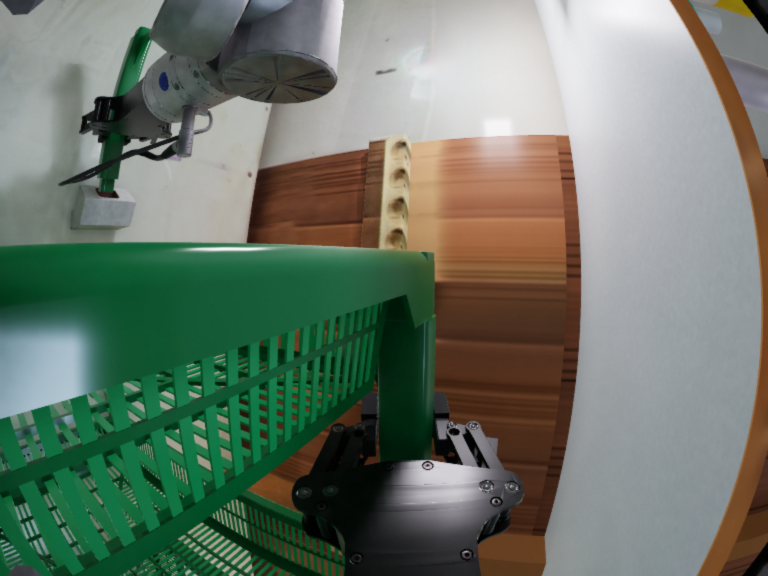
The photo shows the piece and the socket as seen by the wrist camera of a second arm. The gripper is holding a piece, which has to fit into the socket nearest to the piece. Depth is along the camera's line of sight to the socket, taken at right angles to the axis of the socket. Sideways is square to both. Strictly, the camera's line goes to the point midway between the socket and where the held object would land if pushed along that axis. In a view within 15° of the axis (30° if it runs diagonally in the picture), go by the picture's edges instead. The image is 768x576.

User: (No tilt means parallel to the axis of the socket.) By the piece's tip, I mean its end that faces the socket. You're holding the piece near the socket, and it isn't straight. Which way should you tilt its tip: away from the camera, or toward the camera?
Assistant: away
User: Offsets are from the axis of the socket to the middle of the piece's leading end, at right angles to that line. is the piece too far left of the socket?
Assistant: yes
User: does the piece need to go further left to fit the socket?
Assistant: no
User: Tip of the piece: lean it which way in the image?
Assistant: Left
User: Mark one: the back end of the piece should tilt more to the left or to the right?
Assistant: right
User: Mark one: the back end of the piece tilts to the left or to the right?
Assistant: left
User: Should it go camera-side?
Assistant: No.
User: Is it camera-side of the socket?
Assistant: Yes.
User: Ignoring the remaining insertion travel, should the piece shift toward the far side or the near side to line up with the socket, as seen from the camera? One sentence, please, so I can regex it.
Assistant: It should shift toward the far side.
